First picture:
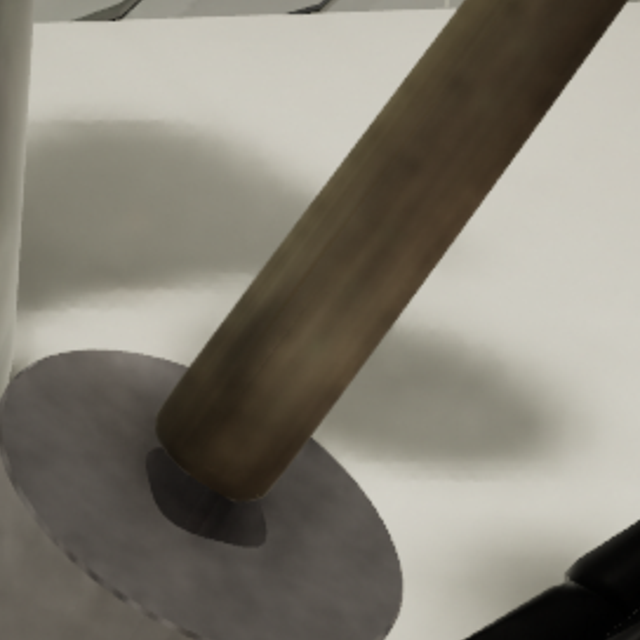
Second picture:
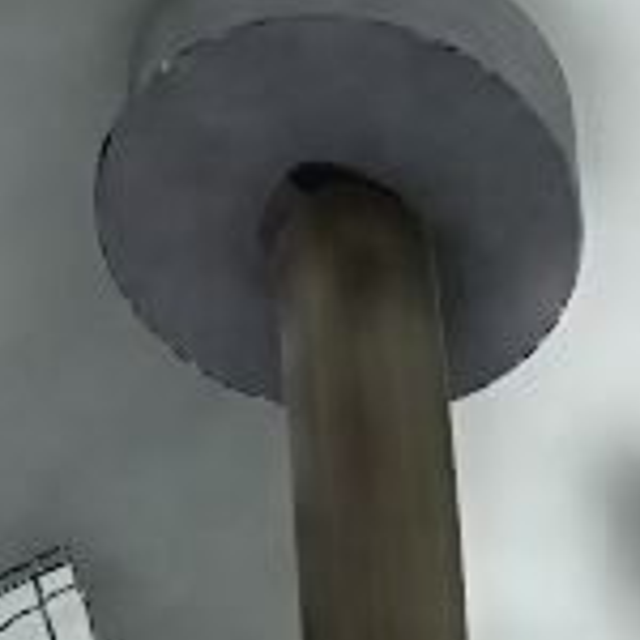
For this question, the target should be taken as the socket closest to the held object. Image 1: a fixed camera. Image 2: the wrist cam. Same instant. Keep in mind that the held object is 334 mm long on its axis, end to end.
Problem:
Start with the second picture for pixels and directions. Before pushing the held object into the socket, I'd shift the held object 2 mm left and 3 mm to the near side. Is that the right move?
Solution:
Not yet. That move goes the wrong way. Tilt the held object's tail end 10.9° left and 17.9° to the near side, pivoting on its leading end. Shift the held object 2 mm left and 3 mm to the far side. Then push it straight in.
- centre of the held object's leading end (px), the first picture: (197, 471)
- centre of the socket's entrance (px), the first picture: (206, 497)
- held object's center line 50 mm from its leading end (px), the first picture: (397, 202)
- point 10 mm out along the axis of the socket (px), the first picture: (236, 448)
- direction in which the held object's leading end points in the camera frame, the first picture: [-0.59, 0.79, 0.12]
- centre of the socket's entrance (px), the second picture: (336, 227)
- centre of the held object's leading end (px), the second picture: (351, 223)
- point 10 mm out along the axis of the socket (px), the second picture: (329, 252)
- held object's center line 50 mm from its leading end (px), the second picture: (372, 480)
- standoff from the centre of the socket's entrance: 3 mm
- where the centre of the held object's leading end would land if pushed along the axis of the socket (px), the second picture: (352, 215)
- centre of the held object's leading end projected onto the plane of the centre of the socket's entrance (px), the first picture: (187, 487)
